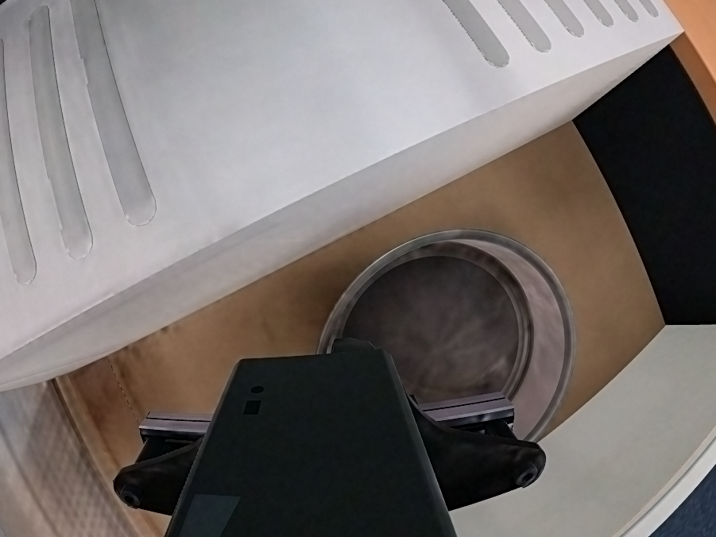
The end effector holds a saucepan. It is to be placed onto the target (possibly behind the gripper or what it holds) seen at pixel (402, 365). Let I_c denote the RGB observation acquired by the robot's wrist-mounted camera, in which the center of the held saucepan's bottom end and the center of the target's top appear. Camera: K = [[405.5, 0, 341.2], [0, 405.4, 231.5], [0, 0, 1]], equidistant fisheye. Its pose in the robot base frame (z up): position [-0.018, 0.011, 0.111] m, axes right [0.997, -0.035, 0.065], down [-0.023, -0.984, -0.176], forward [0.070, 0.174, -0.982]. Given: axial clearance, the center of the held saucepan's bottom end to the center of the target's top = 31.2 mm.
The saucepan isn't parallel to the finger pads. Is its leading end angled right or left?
left

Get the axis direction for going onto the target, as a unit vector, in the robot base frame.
[0.00, 0.00, -1.00]

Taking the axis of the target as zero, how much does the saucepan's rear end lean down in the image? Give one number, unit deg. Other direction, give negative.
10

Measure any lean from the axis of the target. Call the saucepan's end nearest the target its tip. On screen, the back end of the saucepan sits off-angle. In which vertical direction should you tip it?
Up

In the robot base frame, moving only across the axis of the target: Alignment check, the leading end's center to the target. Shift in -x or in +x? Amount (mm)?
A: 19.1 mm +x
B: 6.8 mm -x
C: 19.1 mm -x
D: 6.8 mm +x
B

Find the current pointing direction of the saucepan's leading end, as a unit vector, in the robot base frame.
[-0.01, 0.18, -0.98]

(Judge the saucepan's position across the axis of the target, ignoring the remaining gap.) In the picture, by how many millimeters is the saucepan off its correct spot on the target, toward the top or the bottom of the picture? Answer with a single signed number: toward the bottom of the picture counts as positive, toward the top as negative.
-10.8 mm

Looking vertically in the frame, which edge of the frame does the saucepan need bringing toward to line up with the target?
The bottom edge
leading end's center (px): x=434, y=349
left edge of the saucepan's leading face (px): x=326, y=353
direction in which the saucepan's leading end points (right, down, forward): [-0.08, -0.01, 1.00]
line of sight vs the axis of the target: 15°
